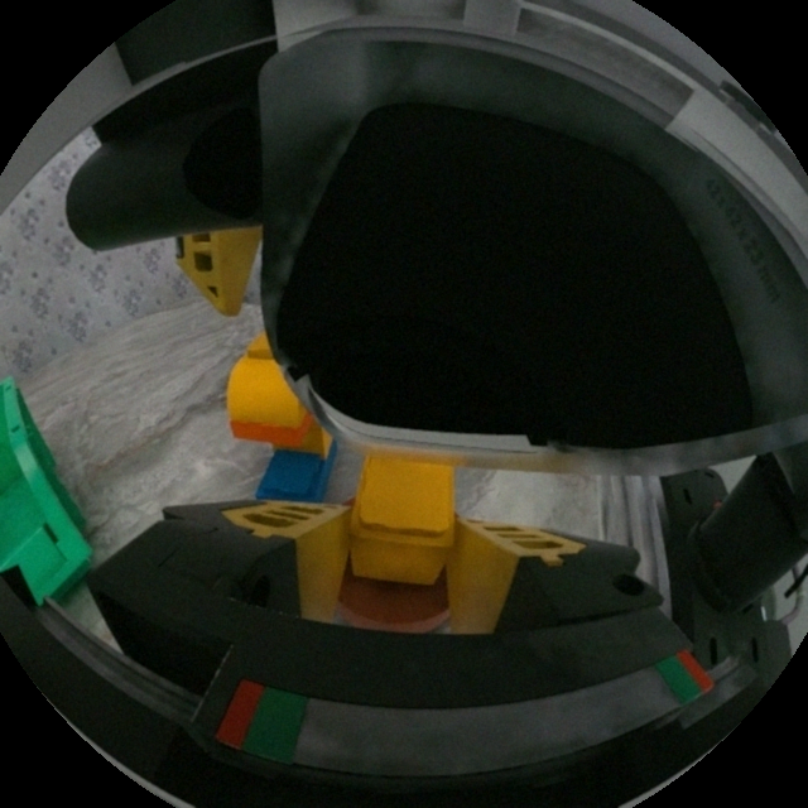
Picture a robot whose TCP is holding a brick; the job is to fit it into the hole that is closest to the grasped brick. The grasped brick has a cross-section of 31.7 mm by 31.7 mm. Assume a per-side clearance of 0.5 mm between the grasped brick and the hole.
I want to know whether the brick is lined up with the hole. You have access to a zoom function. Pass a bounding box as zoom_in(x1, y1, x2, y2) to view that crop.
zoom_in(300, 400, 500, 600)
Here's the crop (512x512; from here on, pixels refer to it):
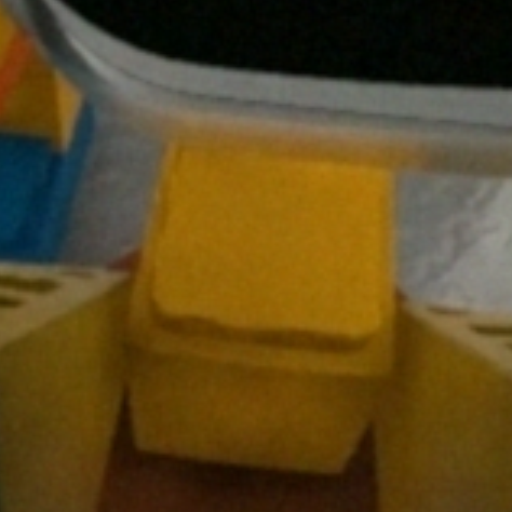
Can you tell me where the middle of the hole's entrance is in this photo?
(249, 377)
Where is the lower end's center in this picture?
(249, 375)
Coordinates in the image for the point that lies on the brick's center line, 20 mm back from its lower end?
(258, 319)
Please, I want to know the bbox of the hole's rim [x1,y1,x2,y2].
[140, 294, 348, 467]
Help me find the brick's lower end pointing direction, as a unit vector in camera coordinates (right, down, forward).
[-0.08, 0.76, 0.65]
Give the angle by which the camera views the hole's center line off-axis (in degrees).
31
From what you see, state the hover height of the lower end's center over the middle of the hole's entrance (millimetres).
4
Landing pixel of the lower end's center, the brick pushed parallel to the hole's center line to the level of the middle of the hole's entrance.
(247, 387)
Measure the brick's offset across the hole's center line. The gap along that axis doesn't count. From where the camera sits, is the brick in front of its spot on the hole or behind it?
in front
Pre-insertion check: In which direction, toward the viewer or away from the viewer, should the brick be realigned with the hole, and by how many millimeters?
Away from the viewer, 2 mm
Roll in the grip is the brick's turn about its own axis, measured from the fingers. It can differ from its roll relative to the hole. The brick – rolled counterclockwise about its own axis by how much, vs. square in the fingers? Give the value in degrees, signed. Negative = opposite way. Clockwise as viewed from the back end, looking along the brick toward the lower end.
-1
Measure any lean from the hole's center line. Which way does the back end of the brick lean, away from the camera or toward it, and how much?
Toward the camera, 7 degrees.
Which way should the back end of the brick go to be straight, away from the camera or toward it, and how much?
Away from the camera, 7 degrees.
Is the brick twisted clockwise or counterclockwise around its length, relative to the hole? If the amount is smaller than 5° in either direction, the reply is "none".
none
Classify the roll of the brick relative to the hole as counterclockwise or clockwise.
Clockwise
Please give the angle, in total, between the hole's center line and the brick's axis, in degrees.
7
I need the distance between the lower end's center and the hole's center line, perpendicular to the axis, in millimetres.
2
